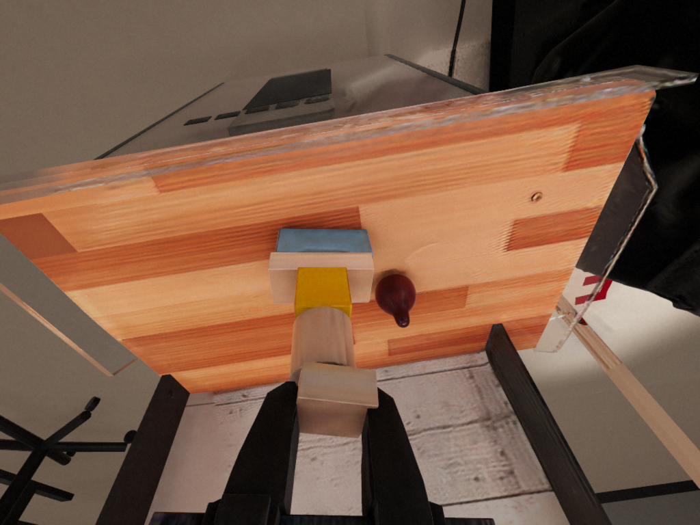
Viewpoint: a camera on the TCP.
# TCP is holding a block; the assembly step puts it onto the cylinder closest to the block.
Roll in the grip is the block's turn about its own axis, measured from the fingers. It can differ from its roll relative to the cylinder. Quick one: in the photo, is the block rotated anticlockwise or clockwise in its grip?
It's rotated clockwise in its grip.

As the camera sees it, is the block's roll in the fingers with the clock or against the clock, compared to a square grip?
with the clock

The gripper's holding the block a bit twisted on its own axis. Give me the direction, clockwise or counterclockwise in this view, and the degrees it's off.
Clockwise, 9°

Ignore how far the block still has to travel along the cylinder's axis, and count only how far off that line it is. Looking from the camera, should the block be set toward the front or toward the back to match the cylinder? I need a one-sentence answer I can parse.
It should be set toward the back.

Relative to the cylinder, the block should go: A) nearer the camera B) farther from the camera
B

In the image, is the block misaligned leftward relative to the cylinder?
No

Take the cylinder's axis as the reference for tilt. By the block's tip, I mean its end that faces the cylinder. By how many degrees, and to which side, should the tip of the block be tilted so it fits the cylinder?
5° to the left

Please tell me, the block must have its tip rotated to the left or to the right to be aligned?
To the left.
